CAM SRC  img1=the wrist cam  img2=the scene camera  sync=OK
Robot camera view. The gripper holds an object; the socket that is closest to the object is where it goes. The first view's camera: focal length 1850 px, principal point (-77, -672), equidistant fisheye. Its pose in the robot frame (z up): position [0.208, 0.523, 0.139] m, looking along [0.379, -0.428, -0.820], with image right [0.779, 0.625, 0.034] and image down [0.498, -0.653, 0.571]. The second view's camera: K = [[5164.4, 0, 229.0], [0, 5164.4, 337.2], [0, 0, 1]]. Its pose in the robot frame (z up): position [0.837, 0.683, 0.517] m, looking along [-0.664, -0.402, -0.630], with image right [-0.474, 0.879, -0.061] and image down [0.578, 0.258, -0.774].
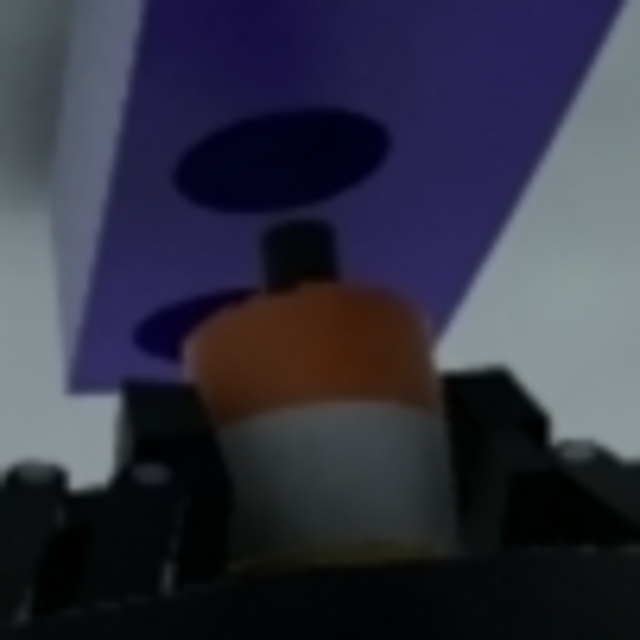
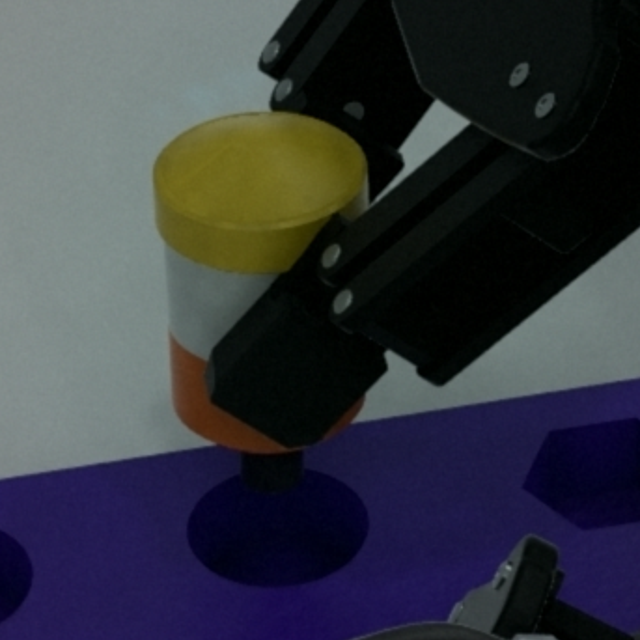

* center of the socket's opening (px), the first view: (282, 163)
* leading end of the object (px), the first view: (296, 233)
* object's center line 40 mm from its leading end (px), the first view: (327, 551)
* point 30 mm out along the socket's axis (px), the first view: (322, 392)
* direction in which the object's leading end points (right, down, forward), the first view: [0.03, -0.54, 0.84]
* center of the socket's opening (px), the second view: (277, 526)
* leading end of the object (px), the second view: (272, 477)
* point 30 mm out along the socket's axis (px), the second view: (265, 362)
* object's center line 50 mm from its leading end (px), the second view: (260, 179)
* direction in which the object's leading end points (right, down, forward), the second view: [0.04, 0.82, 0.57]
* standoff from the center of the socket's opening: 9.4 mm
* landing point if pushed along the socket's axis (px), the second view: (276, 528)
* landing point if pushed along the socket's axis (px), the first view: (284, 164)
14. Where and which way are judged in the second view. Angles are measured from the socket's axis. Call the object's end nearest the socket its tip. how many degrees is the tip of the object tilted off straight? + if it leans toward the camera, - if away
+4°
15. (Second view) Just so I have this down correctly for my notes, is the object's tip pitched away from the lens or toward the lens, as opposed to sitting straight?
Toward
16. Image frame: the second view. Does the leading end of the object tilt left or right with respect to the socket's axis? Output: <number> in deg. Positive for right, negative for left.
-2
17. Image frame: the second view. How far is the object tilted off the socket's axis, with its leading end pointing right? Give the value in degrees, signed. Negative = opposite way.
-2
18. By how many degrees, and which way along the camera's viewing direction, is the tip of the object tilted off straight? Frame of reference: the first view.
3° away from the camera
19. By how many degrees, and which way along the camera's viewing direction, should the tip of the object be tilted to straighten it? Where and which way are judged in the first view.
3° toward the camera
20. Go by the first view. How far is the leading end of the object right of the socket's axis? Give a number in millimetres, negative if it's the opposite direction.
0.2
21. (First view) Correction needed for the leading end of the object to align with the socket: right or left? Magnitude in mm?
left, 0.2 mm
